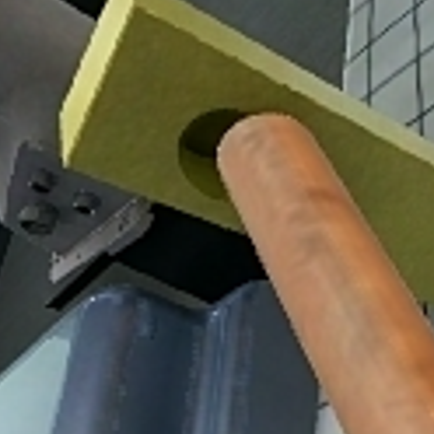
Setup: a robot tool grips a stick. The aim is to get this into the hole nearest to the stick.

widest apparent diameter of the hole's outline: 106 px
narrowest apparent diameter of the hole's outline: 92 px
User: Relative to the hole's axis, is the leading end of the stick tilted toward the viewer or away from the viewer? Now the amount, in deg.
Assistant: toward, 11°
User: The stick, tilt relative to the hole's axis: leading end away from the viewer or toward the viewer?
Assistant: toward
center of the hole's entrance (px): (231, 157)
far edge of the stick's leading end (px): (285, 194)
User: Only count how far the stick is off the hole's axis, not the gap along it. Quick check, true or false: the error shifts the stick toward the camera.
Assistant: True
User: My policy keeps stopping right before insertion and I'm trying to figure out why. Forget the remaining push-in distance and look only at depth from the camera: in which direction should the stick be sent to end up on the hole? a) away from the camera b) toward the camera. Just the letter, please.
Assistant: a
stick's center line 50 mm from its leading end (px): (327, 264)
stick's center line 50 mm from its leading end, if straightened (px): (310, 237)
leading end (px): (268, 156)
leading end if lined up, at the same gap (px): (243, 183)
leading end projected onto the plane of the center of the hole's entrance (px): (255, 132)
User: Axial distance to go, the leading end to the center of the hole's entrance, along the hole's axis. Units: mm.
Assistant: Unclear at this size: roughly 0 to 24 mm. A closer look would help.
